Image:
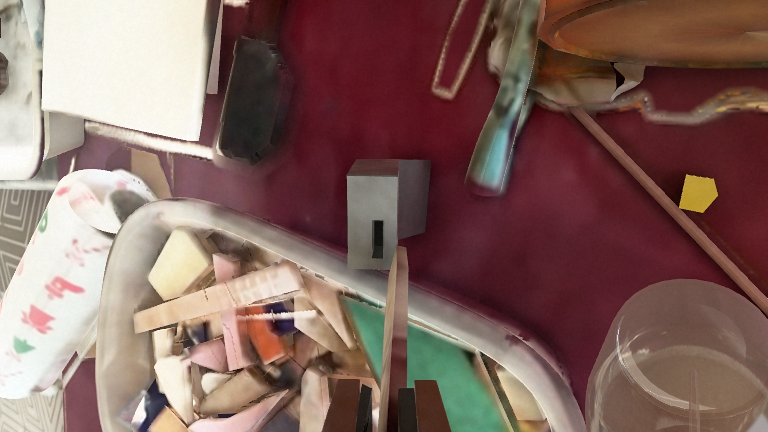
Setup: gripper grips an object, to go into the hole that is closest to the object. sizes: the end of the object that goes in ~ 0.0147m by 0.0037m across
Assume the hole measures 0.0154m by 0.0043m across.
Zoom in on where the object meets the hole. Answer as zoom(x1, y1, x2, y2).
zoom(320, 180, 470, 330)
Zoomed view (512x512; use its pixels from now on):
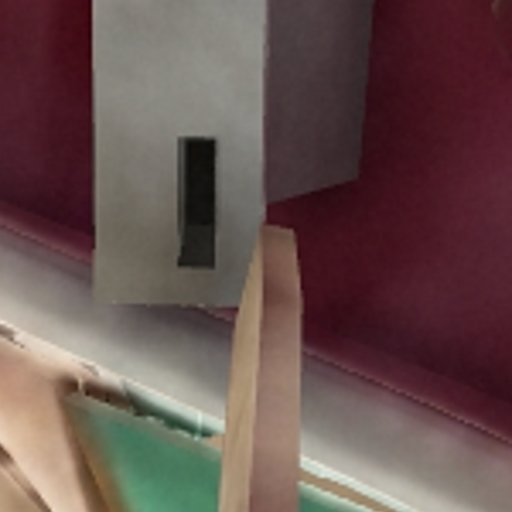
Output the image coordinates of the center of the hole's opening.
(196, 203)
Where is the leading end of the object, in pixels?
(264, 278)
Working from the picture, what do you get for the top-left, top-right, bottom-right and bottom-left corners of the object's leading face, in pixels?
(261, 221), (294, 229), (266, 333), (234, 326)
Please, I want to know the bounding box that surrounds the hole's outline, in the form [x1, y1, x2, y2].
[176, 137, 216, 268]
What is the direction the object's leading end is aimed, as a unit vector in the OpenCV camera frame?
[0.04, -0.27, 0.96]
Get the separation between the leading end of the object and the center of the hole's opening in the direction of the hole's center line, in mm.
6.7
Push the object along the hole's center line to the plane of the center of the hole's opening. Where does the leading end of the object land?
(264, 257)
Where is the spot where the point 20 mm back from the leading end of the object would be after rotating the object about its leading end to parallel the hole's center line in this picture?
(261, 348)
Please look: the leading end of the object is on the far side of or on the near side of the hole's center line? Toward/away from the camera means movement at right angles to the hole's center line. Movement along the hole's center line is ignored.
Far side
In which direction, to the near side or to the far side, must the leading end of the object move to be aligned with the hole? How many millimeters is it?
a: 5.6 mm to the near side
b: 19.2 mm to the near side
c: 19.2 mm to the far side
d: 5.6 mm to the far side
a
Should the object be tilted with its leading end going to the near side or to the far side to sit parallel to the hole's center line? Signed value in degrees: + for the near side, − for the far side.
-1
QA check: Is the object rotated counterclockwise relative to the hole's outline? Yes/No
No
